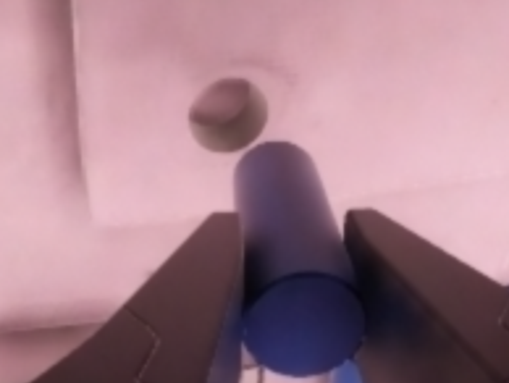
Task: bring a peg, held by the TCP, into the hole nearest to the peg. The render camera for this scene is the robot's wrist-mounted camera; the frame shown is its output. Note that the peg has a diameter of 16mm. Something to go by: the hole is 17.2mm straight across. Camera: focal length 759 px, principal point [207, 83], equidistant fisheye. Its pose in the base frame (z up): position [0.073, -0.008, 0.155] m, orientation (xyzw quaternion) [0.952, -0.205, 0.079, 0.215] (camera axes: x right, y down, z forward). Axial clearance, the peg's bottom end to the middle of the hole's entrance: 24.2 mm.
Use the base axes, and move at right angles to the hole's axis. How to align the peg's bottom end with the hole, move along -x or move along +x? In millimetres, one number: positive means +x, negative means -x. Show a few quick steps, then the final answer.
Move right ≈ -2.3 mm, along [0.93, -0.37, 0.00]
Move down in the image ≈ -2.3 mm, along [-0.37, -0.93, 0.00]
x: -2.3 × 0.93 + -2.3 × -0.37 = -1.3 mm
=> -1.3
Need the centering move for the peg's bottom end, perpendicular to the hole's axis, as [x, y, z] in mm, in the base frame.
[-1.3, 3.0, 0.0]
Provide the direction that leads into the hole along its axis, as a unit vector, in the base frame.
[0.00, 0.00, -1.00]
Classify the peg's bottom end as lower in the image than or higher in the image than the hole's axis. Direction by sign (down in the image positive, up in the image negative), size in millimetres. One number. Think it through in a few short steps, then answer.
Leading end at [275, 180], hole at [229, 116]
Gap along the axis ≈ 24.2 mm
Pushed straight in, it lands at [239, 125]
Its miss has a component of 9.9 px down in the image
Scale that way ≈ 4.29 px/mm
Offset = 9.9 / 4.29 = 2.3 mm
=> 2.3
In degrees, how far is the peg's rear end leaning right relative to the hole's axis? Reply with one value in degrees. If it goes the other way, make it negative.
-14
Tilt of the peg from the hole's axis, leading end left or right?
right
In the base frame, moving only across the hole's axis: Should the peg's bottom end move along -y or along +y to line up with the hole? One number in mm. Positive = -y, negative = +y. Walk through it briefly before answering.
Move right ≈ -2.3 mm, along [0.93, -0.37, 0.00]
Move down in the image ≈ -2.3 mm, along [-0.37, -0.93, 0.00]
y: -2.3 × -0.37 + -2.3 × -0.93 = 3.0 mm
=> -3.0
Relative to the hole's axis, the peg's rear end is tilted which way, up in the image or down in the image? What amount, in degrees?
up, 8 degrees
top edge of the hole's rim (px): [229, 78]
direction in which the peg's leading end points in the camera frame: [0.01, -0.25, 0.97]
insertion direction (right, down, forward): [-0.24, -0.38, 0.90]
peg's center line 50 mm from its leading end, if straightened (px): [392, 361]
